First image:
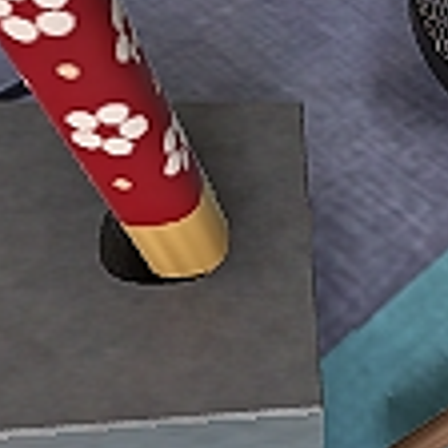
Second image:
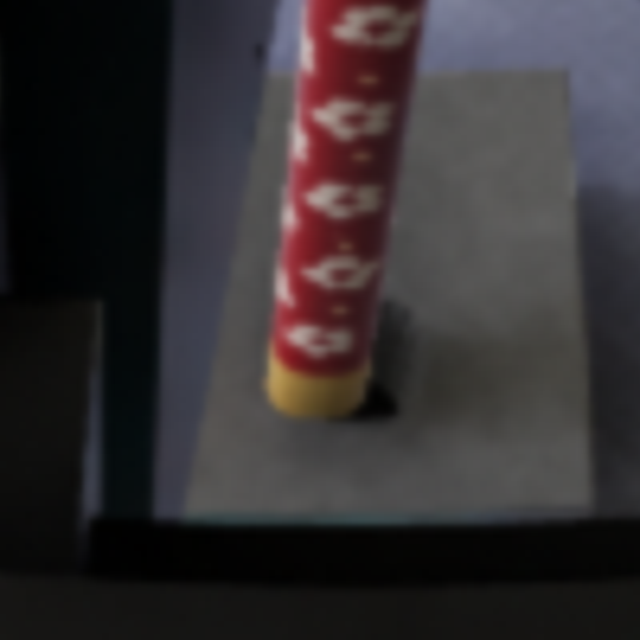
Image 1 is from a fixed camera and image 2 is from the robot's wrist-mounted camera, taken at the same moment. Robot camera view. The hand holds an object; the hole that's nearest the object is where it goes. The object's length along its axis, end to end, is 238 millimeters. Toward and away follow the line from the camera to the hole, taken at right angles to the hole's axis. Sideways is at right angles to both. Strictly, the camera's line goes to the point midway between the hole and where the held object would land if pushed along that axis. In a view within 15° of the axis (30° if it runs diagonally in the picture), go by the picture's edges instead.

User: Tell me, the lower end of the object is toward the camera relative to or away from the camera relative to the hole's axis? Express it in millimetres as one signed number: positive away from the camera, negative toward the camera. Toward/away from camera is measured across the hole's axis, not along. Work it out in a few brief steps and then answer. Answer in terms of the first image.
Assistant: The first image: lower end at (192, 249), hole at (163, 234)
The second image: lower end at (316, 385), hole at (352, 357)
Let g be the gap along the axis, d the offset away from the first image's camera, and s the offset to the right in the first image
s ≈ 2.3 mm
In the first image it looks -2.0 mm out along the axis: 0.61 g + 0.8 d - 0.02 s = -2.0
In the second image it looks -2.2 mm across the axis (right is positive): 0.91 d + 0.42 s = -2.2
Solving: g = 1.4 mm, d = -3.5 mm
Answer: -3.5
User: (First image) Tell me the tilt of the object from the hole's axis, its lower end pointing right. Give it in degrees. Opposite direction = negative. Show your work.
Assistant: Lower end at (192, 249)
10 mm back along its center line: (154, 184)
If it were straight, that would be at (177, 182)
The difference has a component of 22.7 px left
At about 12.38 px/mm, that's 22.7 / 12.38 = 1.8 mm
Its upper end leans asin(1.8 / 10) = 10° that way, so its lower end points right
Answer: +10
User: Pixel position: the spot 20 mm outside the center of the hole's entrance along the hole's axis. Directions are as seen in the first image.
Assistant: (123, 83)
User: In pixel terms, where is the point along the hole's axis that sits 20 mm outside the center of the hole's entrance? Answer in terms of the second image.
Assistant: (371, 284)
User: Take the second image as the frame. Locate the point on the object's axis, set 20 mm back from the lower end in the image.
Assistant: (331, 271)
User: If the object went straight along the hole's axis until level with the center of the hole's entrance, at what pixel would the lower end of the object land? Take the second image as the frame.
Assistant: (315, 390)
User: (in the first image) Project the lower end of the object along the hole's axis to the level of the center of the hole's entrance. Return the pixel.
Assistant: (194, 257)
